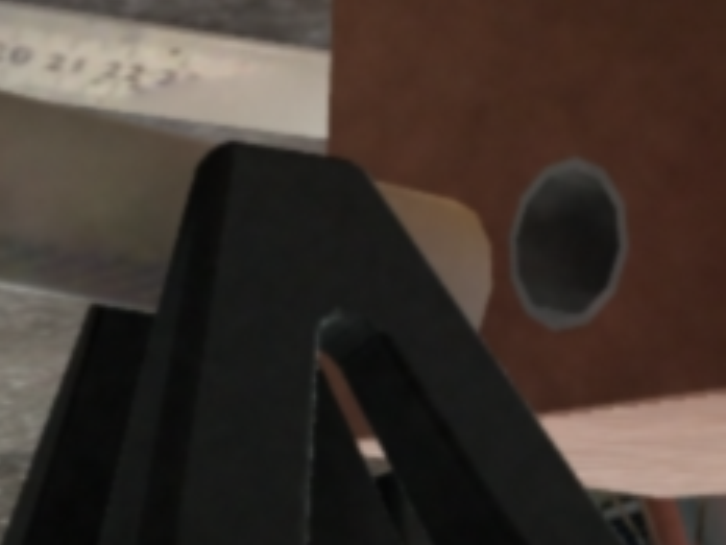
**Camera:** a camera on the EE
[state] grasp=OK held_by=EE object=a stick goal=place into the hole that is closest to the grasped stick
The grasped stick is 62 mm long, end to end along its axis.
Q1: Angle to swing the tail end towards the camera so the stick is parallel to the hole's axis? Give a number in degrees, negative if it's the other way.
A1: 1
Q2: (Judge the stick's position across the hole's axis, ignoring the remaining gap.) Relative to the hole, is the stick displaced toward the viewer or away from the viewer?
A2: Toward the viewer
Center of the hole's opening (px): (565, 242)
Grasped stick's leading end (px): (442, 279)
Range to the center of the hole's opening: 13.5 cm
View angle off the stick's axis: 53°
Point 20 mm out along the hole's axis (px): (408, 202)
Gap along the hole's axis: 17.9 mm
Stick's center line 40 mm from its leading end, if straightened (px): (31, 186)
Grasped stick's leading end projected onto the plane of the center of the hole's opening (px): (588, 312)
